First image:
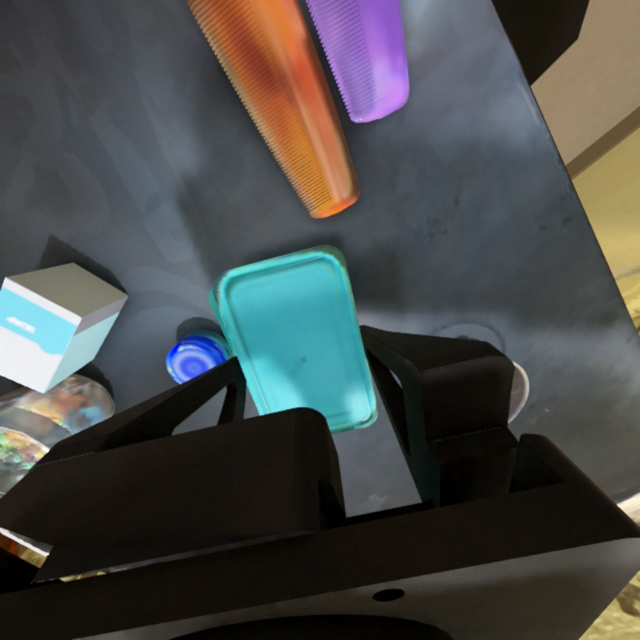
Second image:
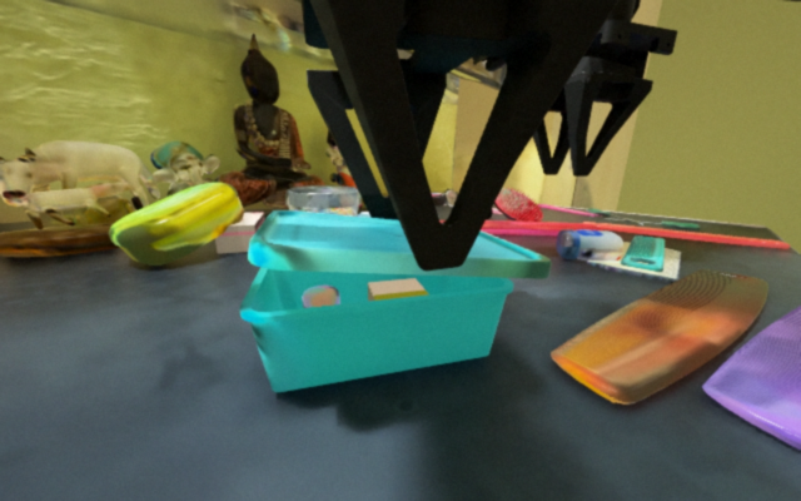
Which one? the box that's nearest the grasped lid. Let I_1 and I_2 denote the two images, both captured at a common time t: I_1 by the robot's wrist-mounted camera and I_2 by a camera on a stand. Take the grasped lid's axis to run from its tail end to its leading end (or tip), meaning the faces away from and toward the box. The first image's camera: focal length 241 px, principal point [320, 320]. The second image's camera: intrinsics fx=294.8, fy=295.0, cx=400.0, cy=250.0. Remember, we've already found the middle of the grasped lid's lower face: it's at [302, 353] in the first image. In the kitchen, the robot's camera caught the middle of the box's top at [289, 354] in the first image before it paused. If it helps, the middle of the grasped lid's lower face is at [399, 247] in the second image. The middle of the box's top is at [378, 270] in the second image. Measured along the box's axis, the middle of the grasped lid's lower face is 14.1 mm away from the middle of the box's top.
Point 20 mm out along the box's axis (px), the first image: [287, 373]
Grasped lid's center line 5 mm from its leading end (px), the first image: [302, 357]
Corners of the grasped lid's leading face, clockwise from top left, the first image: [209, 275], [340, 240], [379, 417], [273, 441]
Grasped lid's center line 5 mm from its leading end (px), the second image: [401, 235]
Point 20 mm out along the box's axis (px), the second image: [378, 229]
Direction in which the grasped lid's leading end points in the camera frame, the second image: [-0.14, 0.96, 0.24]
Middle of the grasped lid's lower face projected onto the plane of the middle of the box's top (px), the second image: [399, 277]
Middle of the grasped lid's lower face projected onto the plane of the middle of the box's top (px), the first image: [303, 341]
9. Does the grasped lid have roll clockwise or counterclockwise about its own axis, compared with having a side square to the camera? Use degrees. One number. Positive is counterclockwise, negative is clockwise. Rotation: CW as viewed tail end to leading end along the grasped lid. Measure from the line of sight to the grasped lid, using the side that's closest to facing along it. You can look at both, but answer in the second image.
18
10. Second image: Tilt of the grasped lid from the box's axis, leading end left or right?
Left
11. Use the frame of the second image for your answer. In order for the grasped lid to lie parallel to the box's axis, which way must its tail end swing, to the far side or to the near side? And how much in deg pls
2° to the near side
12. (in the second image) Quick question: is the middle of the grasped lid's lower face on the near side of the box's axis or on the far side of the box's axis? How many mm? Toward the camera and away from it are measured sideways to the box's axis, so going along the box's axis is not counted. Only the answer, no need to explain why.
8.9 mm to the near side
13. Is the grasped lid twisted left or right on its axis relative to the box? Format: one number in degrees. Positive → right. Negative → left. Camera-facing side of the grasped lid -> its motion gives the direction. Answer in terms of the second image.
1
